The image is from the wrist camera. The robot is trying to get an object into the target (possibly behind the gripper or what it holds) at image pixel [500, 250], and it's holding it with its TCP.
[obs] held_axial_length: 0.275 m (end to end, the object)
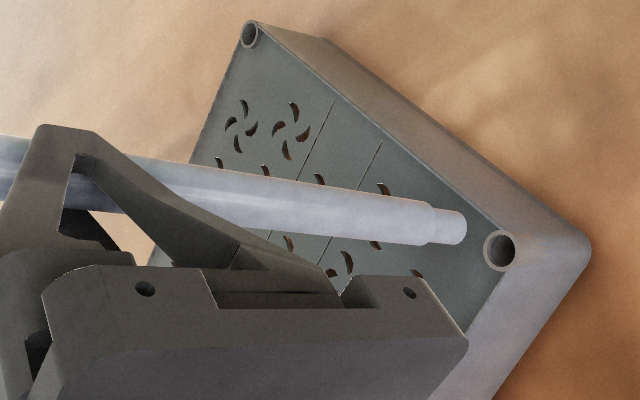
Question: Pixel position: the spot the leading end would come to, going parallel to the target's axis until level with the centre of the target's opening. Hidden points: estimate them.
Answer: (496, 229)

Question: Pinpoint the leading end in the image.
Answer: (453, 228)

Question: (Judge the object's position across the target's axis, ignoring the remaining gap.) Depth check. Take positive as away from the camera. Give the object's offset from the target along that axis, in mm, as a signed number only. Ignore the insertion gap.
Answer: +1.7

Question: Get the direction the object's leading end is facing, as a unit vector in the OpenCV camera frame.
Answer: [0.79, 0.11, 0.61]

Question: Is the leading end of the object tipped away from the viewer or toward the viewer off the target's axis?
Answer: Toward

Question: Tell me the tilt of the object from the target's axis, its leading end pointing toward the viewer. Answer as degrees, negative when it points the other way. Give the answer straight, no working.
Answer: 6

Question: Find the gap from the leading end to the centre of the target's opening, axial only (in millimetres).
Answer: 29.3

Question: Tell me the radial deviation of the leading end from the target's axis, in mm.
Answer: 8.7

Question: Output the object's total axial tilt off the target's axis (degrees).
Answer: 7
